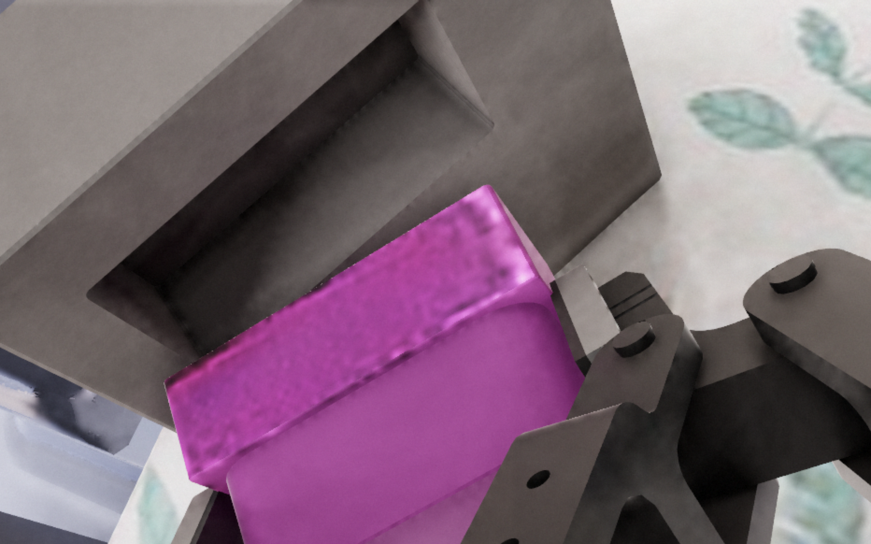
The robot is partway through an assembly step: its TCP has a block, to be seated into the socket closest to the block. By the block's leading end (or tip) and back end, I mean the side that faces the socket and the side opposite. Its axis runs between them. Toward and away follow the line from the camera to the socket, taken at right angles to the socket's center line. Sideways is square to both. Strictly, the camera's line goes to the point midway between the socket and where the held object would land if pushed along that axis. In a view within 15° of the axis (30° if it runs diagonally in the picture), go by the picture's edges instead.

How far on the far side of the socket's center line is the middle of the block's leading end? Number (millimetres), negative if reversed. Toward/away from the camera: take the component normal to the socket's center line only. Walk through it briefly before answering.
Leading end at [363, 320], socket at [309, 203]
Gap along the axis ≈ 11.1 mm
Pushed straight in, it lands at [331, 281]
Its miss has a component of 74.6 px farther from the camera
Scale that way ≈ 3.64 px/mm
Offset = 74.6 / 3.64 = 20.5 mm
Final answer: 20.5
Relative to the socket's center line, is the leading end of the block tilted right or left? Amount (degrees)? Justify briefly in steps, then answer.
Leading end at [363, 320]
30 mm back along its center line: [424, 469]
If it were straight, that would be at [462, 443]
The difference has a component of 46.0 px left
At about 6.3 px/mm, that's 46.0 / 6.3 = 7.3 mm
Its back end leans asin(7.3 / 30) = 14° that way, so its leading end points right
Final answer: Right, 14°
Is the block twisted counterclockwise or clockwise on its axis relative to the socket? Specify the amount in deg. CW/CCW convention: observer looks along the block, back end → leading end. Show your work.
Across its leading end, its midline runs from [216, 408] to [520, 227]
Matched to the socket, that would run from [211, 406] to [523, 230]
So it's rolled about 3° counterclockwise
Final answer: Counterclockwise, 3°
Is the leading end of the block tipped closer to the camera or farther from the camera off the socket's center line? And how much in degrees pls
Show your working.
If it were straight, the block would be seen about 57° from end-on
It's seen about 58° from end-on
Its back end leans 58 - 57 = 1° farther from the camera, so its leading end points closer to the camera
Final answer: Closer, 1°
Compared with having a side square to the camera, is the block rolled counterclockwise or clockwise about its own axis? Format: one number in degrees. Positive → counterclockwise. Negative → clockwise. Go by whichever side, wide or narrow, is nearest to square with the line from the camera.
16
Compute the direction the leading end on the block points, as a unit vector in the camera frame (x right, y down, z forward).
[-0.36, -0.78, 0.52]
